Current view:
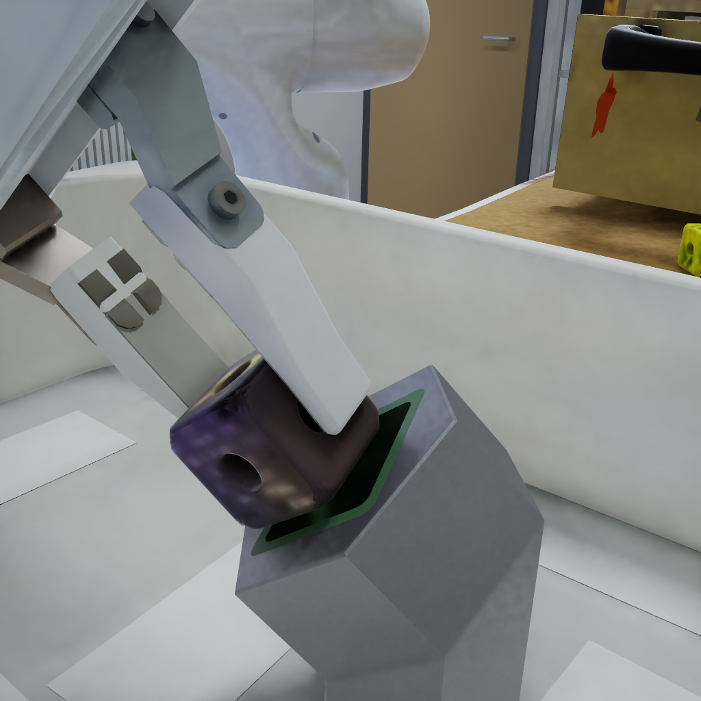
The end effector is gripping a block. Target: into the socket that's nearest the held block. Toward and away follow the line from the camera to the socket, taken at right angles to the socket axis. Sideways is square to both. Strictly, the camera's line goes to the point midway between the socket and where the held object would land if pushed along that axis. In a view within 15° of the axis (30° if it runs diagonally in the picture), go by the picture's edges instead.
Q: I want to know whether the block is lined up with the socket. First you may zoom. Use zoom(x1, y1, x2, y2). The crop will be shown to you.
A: zoom(140, 340, 430, 630)
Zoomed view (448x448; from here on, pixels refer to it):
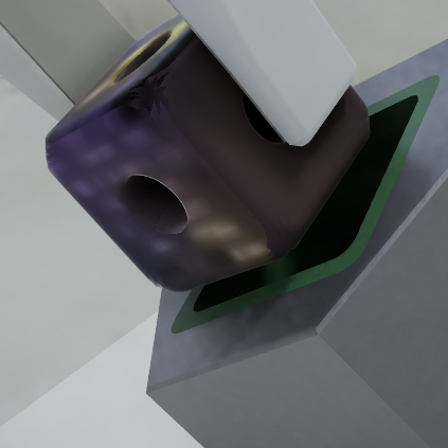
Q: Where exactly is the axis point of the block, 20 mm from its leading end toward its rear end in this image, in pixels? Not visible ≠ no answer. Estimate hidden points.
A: (198, 123)
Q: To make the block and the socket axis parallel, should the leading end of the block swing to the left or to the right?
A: right
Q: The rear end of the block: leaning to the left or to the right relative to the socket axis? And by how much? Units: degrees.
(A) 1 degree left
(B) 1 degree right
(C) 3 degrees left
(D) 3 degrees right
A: D
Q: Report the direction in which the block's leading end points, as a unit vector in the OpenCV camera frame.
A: [0.62, 0.76, 0.21]
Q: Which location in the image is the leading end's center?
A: (276, 212)
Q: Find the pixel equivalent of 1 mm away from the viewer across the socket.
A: 2.2
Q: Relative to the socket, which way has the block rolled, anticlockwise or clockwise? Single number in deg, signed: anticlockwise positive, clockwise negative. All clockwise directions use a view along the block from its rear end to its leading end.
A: -5
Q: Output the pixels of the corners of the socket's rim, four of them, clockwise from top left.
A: (273, 162), (423, 90), (348, 253), (187, 316)
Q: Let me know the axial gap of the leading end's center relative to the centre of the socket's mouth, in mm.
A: 1.8
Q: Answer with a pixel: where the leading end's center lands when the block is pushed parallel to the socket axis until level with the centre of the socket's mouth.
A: (283, 219)
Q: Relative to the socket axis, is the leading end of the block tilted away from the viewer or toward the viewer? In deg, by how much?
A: 3 degrees toward
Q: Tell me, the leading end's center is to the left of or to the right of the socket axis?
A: left
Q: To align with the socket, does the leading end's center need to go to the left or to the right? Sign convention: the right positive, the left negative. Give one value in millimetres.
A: 4.8
